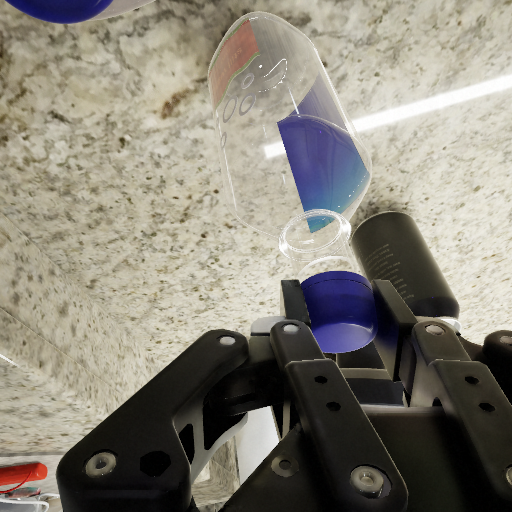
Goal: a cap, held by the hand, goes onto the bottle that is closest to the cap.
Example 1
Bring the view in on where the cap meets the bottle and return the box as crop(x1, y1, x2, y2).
crop(270, 230, 400, 360)
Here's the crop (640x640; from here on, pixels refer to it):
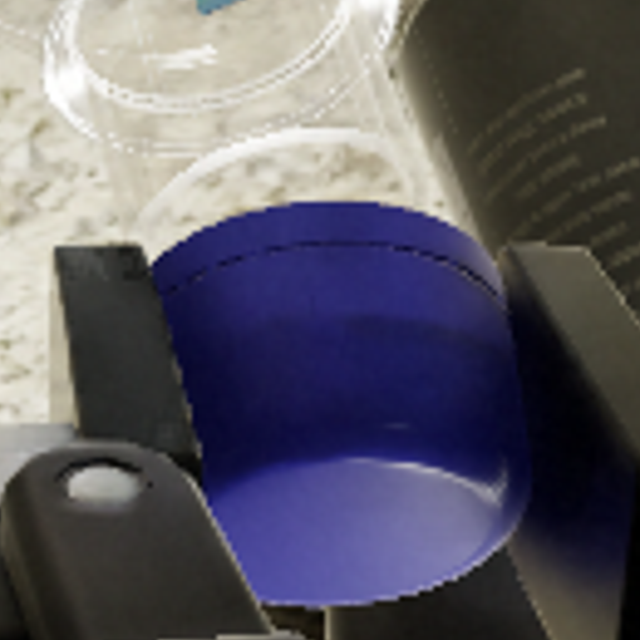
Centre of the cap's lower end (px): (310, 310)
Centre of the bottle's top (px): (278, 227)
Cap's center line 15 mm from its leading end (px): (331, 476)
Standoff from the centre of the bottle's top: 8 mm
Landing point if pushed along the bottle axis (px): (283, 225)
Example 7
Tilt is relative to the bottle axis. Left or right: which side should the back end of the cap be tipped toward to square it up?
Right
